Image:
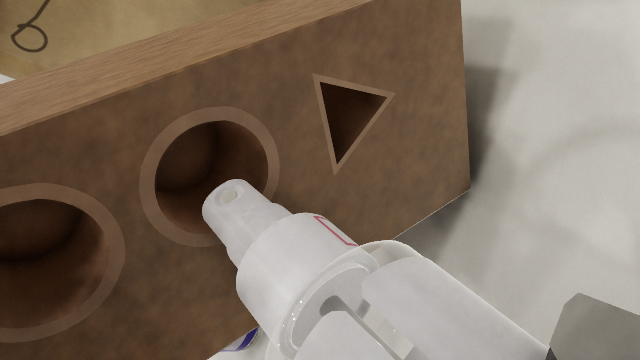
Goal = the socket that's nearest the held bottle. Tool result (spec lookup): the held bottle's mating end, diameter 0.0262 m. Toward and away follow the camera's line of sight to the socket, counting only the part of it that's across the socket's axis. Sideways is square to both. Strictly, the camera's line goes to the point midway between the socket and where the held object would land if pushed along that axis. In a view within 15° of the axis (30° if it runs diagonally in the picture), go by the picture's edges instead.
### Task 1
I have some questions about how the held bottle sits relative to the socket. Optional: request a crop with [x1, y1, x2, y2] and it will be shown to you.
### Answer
[90, 0, 450, 360]
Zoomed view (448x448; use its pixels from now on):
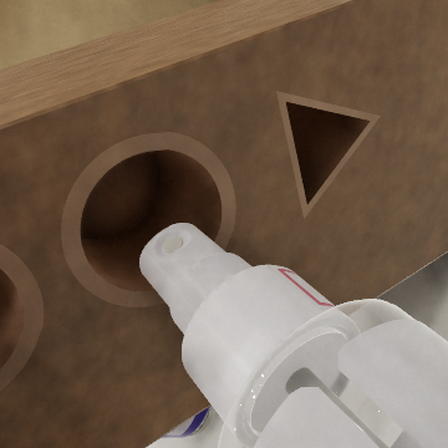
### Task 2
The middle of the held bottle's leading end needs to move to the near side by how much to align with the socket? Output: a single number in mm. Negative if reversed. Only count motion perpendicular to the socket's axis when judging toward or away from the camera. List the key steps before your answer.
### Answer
Leading end at (170, 250), socket at (156, 222)
Gap along the axis ≈ 4.3 mm
Pushed straight in, it lands at (161, 244)
Its miss has a component of 18.3 px to the far side
Scale that way ≈ 4.07 px/mm
Offset = 18.3 / 4.07 = 4.5 mm
Answer: +4.5
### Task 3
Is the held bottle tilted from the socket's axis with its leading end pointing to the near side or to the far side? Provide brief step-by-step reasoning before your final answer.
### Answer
Leading end at (170, 250)
50 mm back along its center line: (324, 407)
If it were straight, that would be at (310, 368)
The difference has a component of 40.3 px to the far side
At about 4.23 px/mm, that's 40.3 / 4.23 = 9.5 mm
Its back end leans asin(9.5 / 50) = 11° that way, so its leading end points to the near side
Answer: near side
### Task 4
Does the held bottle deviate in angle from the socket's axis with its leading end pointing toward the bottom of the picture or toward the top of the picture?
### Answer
up
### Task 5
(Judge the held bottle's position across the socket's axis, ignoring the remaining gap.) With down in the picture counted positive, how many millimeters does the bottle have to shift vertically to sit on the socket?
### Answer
-2.7 mm
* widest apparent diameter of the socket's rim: 151 px
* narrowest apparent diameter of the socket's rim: 131 px
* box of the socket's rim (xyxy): [80, 150, 221, 291]
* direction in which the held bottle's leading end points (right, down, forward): [-0.61, -0.46, 0.64]
